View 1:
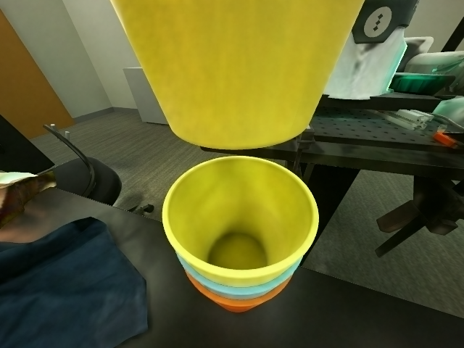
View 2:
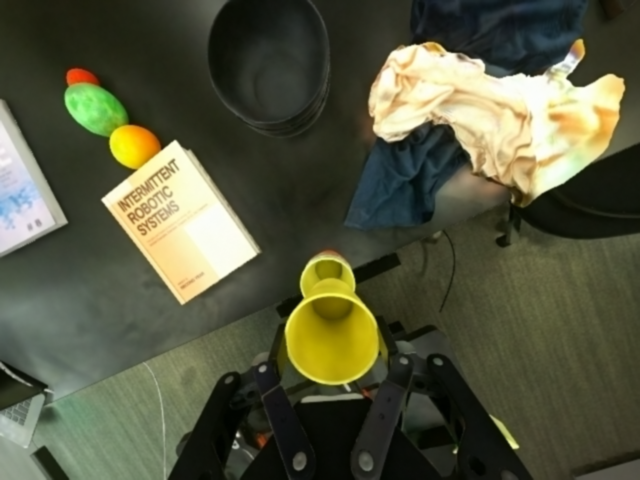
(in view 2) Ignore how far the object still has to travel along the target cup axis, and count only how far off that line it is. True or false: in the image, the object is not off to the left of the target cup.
True
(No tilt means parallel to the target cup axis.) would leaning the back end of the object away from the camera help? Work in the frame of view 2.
yes
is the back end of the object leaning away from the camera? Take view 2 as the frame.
no
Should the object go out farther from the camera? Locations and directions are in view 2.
No
